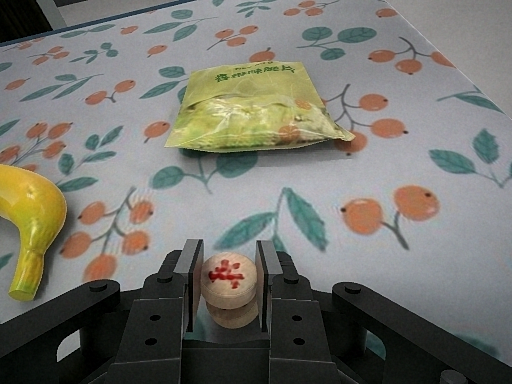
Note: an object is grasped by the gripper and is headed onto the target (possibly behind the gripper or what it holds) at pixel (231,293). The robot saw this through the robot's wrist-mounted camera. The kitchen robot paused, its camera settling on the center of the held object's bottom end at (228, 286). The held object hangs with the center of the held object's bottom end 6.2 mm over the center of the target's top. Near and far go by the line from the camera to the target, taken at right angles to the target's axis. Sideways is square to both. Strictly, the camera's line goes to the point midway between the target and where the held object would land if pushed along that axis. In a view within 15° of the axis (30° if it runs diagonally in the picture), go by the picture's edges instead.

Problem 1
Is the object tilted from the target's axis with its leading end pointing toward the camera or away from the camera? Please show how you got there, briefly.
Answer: Leading end at (228, 286)
10 mm back along its center line: (229, 270)
If it were straight, that would be at (222, 274)
The difference has a component of 1.0 px away from the camera
At about 1.98 px/mm, that's 1.0 / 1.98 = 0.5 mm
Its upper end leans asin(0.5 / 10) = 3° that way, so its leading end points toward the camera
Answer: Toward
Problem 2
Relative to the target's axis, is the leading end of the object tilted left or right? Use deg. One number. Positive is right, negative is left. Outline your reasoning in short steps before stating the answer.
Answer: Leading end at (228, 286)
10 mm back along its center line: (229, 270)
If it were straight, that would be at (222, 274)
The difference has a component of 7.1 px right
At about 2.44 px/mm, that's 7.1 / 2.44 = 2.9 mm
Its upper end leans asin(2.9 / 10) = 17° that way, so its leading end points left
Answer: -17
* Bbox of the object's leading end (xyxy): [199, 265, 257, 310]
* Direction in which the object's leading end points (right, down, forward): [-0.06, 0.81, 0.58]
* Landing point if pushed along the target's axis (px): (232, 293)
